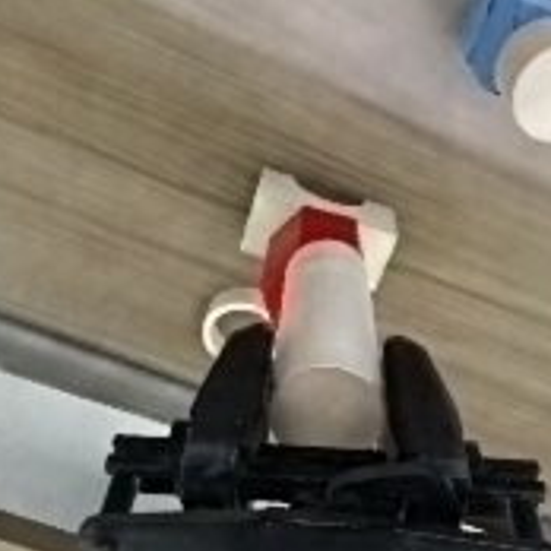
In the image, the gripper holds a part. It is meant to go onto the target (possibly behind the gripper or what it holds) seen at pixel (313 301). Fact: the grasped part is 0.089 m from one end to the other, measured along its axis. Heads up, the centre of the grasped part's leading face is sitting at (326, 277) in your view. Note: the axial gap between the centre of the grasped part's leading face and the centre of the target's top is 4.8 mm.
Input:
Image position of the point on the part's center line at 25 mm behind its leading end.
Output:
(325, 307)
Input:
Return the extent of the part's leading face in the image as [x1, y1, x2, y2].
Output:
[285, 239, 368, 313]
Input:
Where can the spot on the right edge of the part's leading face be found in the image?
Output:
(368, 279)
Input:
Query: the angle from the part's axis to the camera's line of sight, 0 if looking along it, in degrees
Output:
23
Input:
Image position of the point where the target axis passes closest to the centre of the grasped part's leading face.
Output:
(312, 308)
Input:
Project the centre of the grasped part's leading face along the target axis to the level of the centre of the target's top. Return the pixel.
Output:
(327, 270)
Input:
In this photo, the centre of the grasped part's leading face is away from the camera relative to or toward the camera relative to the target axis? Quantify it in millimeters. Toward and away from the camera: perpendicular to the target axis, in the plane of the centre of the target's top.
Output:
13.8 mm toward
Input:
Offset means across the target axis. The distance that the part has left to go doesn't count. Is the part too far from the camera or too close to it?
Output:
Too close to the camera, by 13.8 mm.
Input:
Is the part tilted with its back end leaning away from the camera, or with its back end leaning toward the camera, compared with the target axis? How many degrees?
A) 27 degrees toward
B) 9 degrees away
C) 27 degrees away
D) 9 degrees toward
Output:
D
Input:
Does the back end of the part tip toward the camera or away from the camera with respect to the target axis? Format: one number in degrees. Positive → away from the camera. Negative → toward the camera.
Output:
-9
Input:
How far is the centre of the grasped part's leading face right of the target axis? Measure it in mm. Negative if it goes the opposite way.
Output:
4.7
